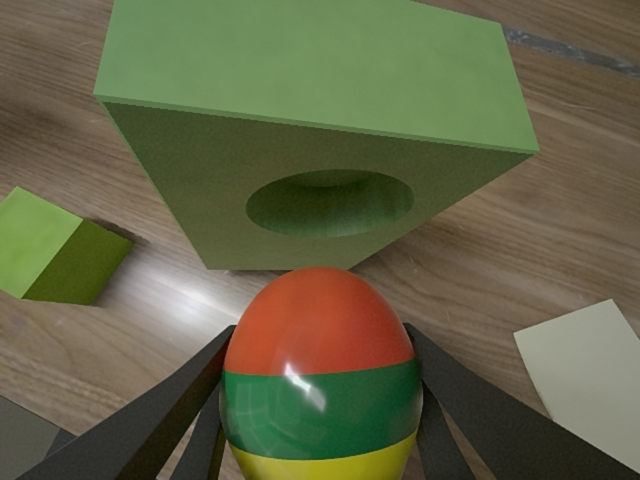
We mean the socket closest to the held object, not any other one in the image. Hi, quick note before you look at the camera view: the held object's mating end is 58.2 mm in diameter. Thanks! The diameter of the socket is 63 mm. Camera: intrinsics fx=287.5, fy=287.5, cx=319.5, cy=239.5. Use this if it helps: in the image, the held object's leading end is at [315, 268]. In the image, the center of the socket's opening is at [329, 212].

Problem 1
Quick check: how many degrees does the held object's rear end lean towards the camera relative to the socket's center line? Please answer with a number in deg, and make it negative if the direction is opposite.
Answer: -1

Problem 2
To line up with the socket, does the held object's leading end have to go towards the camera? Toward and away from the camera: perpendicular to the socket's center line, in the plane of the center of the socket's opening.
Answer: No

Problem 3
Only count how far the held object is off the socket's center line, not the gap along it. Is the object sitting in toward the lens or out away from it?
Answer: in

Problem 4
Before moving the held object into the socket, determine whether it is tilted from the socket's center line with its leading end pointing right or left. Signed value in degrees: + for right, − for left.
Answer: 0

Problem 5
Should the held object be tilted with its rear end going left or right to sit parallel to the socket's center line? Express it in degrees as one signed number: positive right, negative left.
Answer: 0
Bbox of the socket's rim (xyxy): [245, 169, 414, 237]
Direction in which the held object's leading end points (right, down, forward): [-0.05, -0.96, 0.28]

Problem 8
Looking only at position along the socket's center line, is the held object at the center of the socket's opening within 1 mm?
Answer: No
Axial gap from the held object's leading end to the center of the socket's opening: 22.2 mm
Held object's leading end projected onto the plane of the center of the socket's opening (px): [313, 209]
